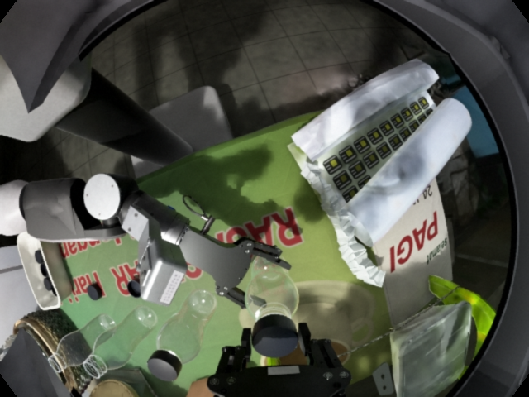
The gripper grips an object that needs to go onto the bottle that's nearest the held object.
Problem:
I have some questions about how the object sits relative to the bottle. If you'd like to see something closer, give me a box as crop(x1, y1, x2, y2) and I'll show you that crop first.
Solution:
crop(220, 290, 320, 390)
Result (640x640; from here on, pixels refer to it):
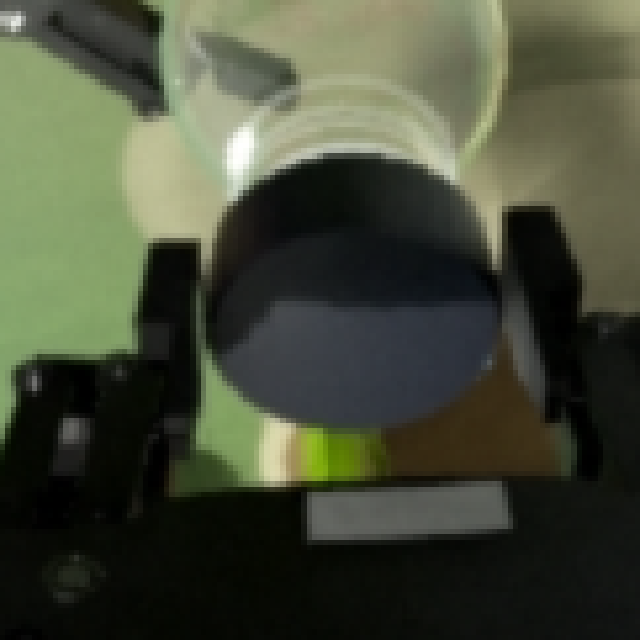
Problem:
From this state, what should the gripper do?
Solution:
Swing the object's back end 5° toward the viewer, pivoting on its leading end. Then slide it straight on.
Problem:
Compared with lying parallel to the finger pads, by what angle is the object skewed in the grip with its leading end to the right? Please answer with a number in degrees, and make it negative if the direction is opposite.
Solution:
0
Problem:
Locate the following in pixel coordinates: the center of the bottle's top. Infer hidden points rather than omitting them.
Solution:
[349, 238]
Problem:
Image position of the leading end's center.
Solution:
[349, 261]
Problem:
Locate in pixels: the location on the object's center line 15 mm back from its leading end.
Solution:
[354, 325]
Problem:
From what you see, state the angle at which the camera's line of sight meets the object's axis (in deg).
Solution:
39°
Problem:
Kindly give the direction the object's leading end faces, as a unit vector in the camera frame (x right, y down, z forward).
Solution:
[-0.01, -0.06, 1.00]
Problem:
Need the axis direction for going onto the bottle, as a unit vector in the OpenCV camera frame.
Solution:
[-0.01, 0.02, 1.00]
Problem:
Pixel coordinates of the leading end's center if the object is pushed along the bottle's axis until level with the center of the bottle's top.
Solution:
[347, 237]
